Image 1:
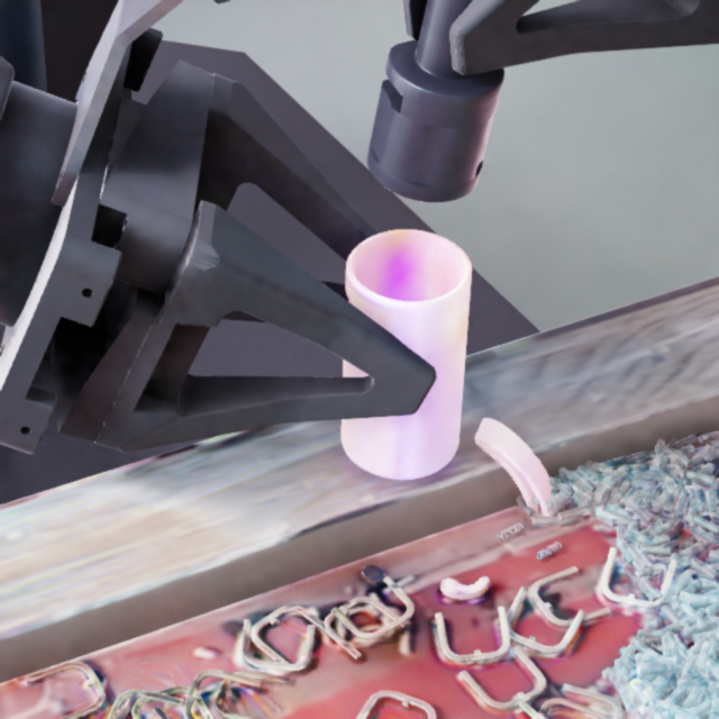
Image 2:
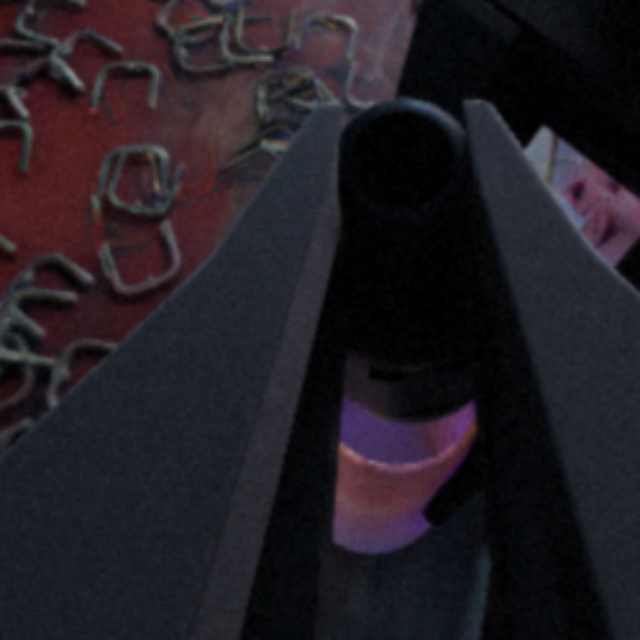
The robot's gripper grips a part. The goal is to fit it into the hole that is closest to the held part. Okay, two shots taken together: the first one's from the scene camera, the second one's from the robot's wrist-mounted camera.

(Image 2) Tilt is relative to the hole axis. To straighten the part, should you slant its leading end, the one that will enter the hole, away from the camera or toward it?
toward

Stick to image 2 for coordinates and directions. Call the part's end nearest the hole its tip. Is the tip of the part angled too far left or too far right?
Too far right

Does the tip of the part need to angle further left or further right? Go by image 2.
Further left

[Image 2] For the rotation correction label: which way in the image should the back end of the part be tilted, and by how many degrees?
Right, 5.2°

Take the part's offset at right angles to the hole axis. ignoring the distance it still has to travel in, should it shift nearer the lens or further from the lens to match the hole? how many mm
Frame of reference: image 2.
further from the lens, 2 mm
